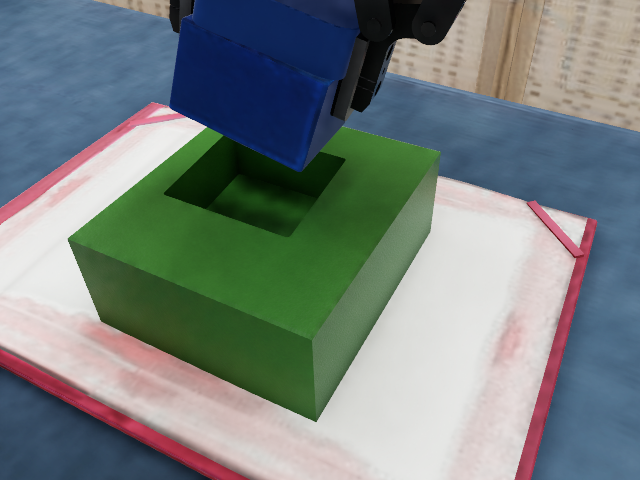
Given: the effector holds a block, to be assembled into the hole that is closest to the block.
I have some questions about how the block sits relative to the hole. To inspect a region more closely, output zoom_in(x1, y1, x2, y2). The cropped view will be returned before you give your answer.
zoom_in(140, 0, 500, 360)
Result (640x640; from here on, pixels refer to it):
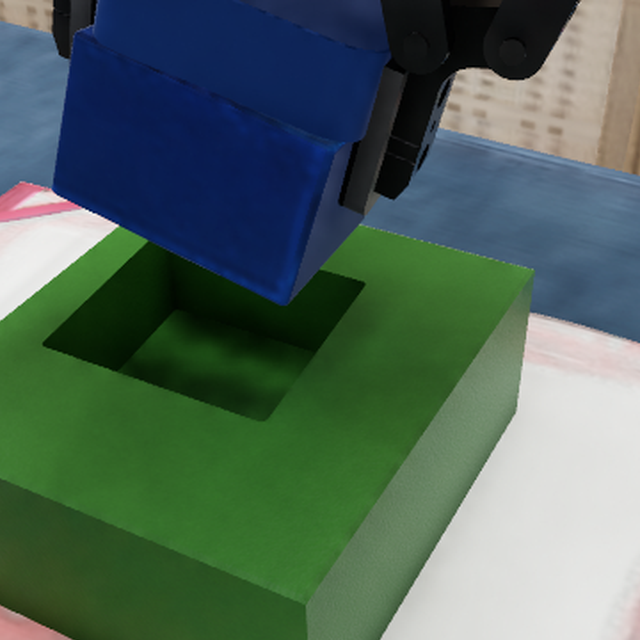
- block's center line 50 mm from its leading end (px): [267, 6]
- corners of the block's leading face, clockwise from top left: [36, 187], [164, 127], [375, 226], [282, 308]
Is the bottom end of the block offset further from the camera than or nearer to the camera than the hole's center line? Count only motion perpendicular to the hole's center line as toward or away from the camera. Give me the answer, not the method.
further
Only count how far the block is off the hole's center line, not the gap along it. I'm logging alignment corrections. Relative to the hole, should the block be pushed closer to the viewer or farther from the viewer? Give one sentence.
It should be pushed closer to the viewer.
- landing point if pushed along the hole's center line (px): [227, 306]
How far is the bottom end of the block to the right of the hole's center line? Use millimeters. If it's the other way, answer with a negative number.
5.0
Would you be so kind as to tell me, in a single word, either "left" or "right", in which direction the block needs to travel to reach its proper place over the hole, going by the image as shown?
left
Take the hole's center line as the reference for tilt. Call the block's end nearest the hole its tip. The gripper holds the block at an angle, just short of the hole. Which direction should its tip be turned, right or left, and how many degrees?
Right, 18 degrees
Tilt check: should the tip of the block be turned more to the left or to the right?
right
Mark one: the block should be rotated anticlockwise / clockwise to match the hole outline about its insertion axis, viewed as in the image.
clockwise
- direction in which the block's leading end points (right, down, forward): [-0.27, 0.76, 0.58]
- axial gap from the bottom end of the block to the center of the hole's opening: 29.5 mm
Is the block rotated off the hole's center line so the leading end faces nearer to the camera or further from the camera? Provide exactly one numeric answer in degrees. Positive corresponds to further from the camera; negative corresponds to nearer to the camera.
-2
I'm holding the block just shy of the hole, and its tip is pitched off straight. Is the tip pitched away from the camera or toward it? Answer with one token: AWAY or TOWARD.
TOWARD
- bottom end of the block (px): [217, 208]
